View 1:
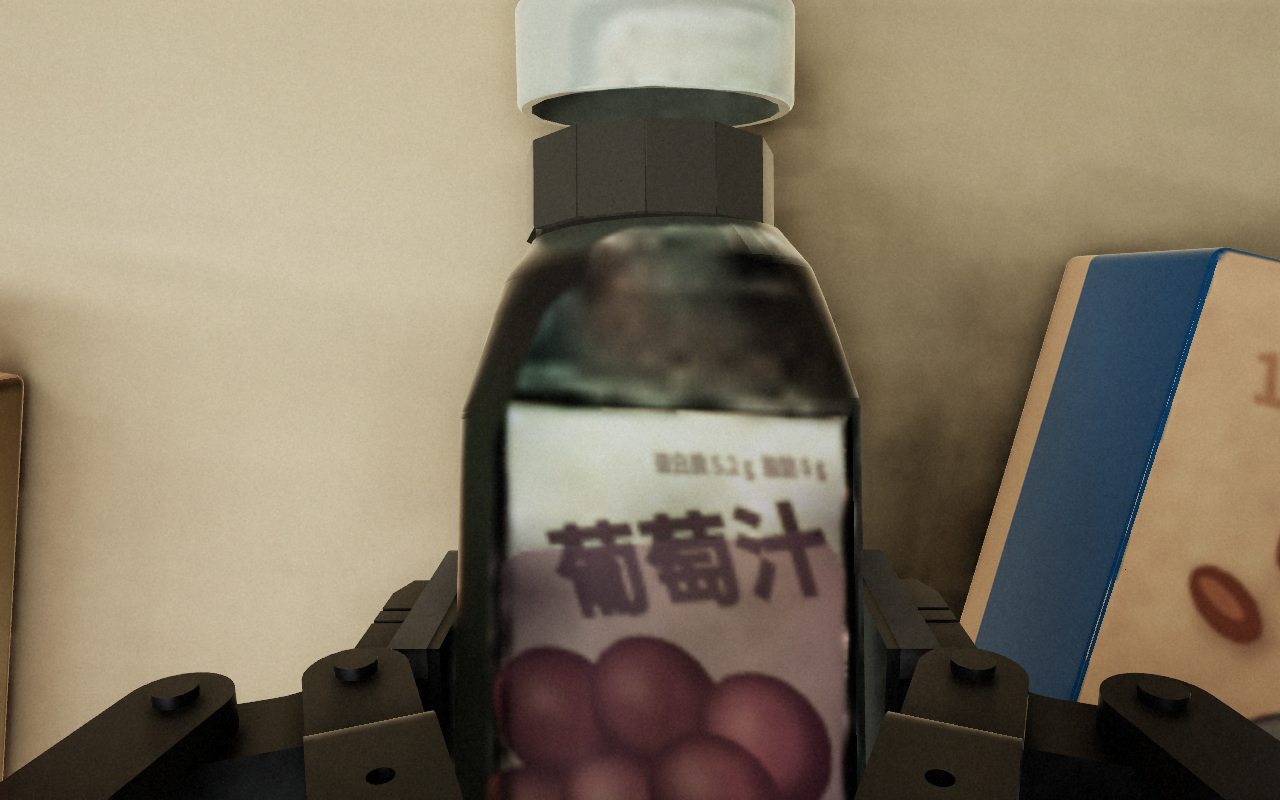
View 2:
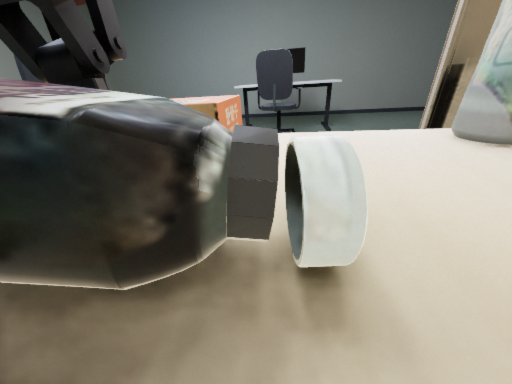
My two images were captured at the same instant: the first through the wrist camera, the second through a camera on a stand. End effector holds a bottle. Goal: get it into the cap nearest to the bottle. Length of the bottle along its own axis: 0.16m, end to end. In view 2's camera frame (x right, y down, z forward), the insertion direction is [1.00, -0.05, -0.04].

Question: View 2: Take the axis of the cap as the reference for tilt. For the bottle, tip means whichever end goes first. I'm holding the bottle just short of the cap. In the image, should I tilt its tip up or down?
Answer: Up
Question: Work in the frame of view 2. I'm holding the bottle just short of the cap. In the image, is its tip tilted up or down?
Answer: Down
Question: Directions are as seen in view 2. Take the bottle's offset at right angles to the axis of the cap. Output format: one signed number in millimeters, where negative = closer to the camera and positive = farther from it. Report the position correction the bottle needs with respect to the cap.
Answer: 2.2
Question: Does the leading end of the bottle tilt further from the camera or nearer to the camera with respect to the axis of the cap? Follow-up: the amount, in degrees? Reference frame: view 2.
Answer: 5° further
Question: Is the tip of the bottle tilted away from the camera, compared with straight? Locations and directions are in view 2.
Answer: Yes
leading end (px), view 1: (649, 156)
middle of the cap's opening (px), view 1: (655, 111)
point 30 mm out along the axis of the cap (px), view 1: (653, 304)
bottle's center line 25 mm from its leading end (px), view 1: (651, 320)
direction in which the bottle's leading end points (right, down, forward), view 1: [-0.01, -1.00, 0.03]
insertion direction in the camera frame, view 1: [0.00, -0.99, -0.13]
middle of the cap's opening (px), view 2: (292, 201)
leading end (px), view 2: (269, 185)
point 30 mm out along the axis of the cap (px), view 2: (206, 204)
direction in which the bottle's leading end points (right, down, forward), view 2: [1.00, 0.08, 0.05]
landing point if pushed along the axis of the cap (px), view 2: (292, 184)
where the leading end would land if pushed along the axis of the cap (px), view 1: (649, 104)
